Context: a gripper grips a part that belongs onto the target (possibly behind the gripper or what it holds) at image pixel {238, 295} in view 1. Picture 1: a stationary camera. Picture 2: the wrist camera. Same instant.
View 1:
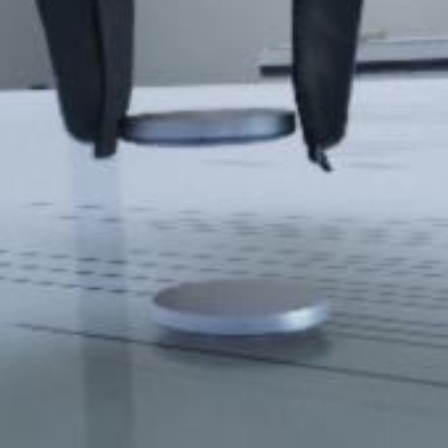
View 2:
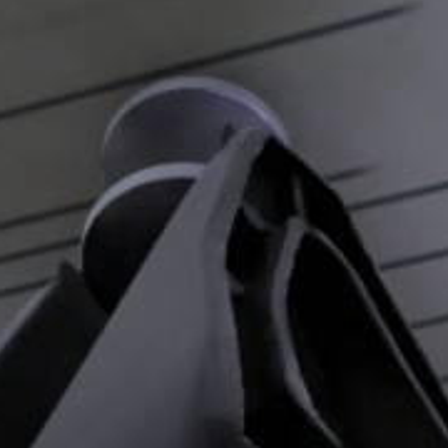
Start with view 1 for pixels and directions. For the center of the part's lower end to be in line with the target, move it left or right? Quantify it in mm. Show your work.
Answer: Leading end at (206, 141), target at (238, 295)
Gap along the axis ≈ 18.2 mm
Pushed straight on, it lands at (216, 299)
Its miss has a component of 22.0 px left
Scale that way ≈ 8.92 px/mm
Offset = 22.0 / 8.92 = 2.5 mm
Final answer: 2.5 mm right
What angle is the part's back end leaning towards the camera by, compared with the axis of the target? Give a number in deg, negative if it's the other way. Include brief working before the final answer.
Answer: If it were straight, the part would be seen about 85° from end-on
It's seen about 86° from end-on
Its back end leans 86 - 85 = 1° away from the camera, so its leading end points towards the camera
Final answer: -1
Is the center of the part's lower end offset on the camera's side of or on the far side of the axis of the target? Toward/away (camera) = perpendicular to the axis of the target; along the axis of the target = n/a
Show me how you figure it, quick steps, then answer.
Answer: View 1: leading end at (206, 141), target at (238, 295)
View 2: leading end at (188, 245), target at (195, 169)
Let g be the gap along the axis, d the offset away from view 1's camera, and s the offset to the right in view 1
s ≈ -2.5 mm
In view 1 it looks 17.3 mm out along the axis: 0.98 g + 0.21 d = 17.3
In view 2 it looks -0.1 mm across the axis (right is positive): 0.8 d - 0.61 s = -0.1
Solving: g = 18.1 mm, d = -2.0 mm
Final answer: camera's side
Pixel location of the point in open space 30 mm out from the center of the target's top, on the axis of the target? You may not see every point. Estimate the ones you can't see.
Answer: (222, 36)
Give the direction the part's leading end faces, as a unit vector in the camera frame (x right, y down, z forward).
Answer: [0.05, 1.00, 0.01]
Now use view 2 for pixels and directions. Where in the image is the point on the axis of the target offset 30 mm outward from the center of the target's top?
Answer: (179, 349)
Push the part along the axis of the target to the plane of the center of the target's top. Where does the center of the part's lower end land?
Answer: (197, 144)
